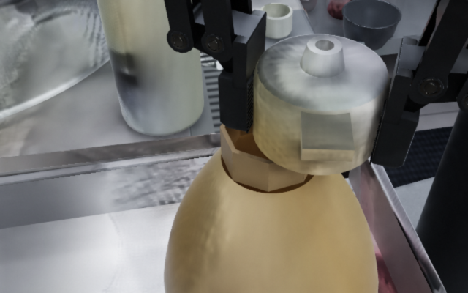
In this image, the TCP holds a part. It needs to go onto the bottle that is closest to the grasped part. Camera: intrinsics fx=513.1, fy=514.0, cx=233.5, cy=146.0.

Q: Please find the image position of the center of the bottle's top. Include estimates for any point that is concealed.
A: (269, 127)
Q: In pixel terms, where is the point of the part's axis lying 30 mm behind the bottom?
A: (324, 46)
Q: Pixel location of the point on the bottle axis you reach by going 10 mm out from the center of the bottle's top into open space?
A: (270, 103)
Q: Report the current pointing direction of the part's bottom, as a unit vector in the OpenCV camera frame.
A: [0.02, 0.73, 0.69]
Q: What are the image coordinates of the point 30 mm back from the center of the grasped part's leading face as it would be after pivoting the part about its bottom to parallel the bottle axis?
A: (323, 47)
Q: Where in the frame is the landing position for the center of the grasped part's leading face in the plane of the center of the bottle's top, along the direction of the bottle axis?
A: (313, 142)
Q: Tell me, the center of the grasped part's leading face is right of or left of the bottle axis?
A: right
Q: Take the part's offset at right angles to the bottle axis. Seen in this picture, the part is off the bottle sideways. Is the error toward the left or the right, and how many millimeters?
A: Toward the right, 14 mm
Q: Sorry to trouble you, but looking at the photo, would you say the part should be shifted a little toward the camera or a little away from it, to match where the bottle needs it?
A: away
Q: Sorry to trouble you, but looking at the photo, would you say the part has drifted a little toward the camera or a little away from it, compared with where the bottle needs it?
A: toward
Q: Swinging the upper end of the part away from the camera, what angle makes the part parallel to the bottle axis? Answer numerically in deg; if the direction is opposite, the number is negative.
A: -1
